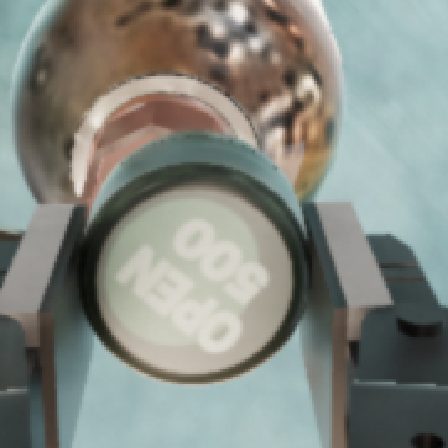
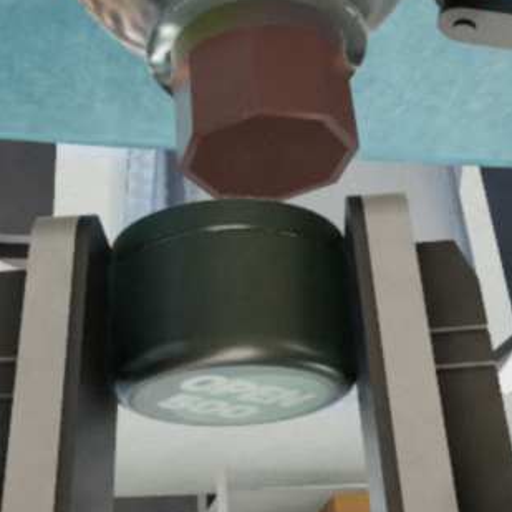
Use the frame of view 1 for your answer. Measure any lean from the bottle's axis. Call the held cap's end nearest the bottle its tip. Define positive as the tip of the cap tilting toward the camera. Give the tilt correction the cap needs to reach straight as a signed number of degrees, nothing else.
2

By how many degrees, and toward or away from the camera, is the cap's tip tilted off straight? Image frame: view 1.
2 degrees, away from the camera.

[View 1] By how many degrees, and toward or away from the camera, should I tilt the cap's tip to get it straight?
2 degrees, toward the camera.

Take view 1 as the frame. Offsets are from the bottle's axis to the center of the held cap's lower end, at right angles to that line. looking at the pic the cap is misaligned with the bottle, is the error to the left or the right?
to the right

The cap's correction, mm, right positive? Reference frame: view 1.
-6 mm

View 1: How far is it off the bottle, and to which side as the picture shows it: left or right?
6 mm to the right
